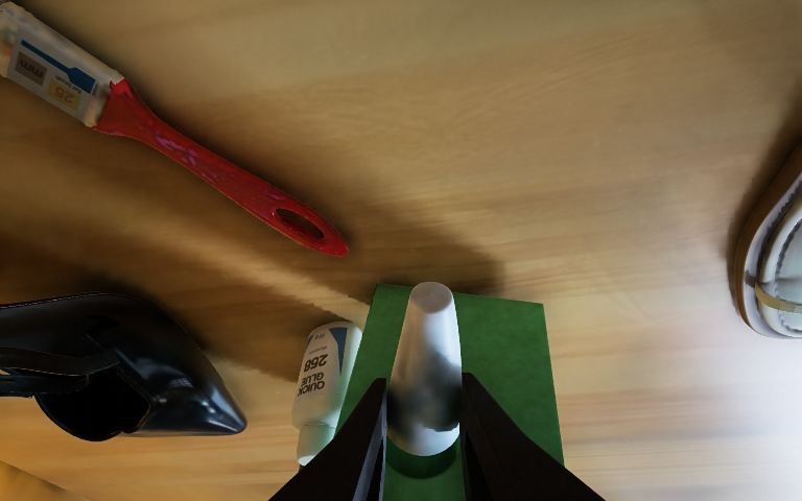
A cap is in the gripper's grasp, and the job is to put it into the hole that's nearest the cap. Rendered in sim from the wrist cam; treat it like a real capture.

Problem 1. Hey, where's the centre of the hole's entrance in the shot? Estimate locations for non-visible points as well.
(418, 436)
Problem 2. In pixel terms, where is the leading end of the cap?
(421, 418)
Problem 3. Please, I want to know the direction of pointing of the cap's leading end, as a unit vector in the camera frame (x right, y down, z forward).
[0.00, 0.73, 0.68]
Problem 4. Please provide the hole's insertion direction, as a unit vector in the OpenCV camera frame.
[-0.01, 0.74, 0.68]
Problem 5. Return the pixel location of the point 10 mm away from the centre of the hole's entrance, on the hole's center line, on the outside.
(419, 423)
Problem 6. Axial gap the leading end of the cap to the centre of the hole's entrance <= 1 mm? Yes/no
No
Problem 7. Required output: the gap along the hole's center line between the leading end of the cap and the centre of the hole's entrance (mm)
26.4 mm
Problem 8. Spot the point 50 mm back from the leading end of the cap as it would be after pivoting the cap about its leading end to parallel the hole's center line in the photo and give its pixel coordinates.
(431, 314)
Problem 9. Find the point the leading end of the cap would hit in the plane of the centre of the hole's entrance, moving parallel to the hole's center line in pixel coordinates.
(418, 453)
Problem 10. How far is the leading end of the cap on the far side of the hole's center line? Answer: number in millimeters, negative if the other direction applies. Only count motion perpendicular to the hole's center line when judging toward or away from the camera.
-5.6
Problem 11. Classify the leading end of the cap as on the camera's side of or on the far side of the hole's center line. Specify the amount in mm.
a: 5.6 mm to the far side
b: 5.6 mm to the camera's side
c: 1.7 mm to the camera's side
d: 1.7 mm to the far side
b
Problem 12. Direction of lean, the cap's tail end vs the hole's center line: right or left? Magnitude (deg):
0 deg
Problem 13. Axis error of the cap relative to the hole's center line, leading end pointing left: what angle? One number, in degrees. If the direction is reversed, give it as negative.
0
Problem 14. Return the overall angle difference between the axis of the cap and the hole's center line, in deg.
0 deg
